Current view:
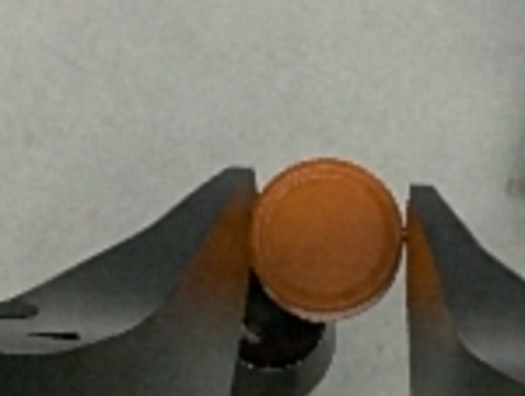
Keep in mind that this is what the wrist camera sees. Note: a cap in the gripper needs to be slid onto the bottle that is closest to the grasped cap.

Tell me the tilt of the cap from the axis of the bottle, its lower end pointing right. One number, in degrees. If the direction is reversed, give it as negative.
+17
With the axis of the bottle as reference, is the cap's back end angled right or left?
Left
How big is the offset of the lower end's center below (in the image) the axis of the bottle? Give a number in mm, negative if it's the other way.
-1.0
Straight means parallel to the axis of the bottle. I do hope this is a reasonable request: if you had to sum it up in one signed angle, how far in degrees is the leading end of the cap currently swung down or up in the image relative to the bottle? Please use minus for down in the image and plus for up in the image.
+11°
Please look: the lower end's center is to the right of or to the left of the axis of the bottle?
Right
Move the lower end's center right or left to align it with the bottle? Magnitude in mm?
2.8 mm left
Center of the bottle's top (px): (282, 292)
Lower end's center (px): (327, 247)
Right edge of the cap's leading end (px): (402, 250)
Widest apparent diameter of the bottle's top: 106 px
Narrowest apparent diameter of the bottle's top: 98 px
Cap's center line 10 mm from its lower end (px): (326, 239)
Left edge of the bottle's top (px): (230, 288)
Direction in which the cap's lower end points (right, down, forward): [0.05, 0.27, 0.96]
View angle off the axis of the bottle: 20°
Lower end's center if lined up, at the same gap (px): (314, 251)
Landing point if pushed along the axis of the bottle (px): (294, 289)
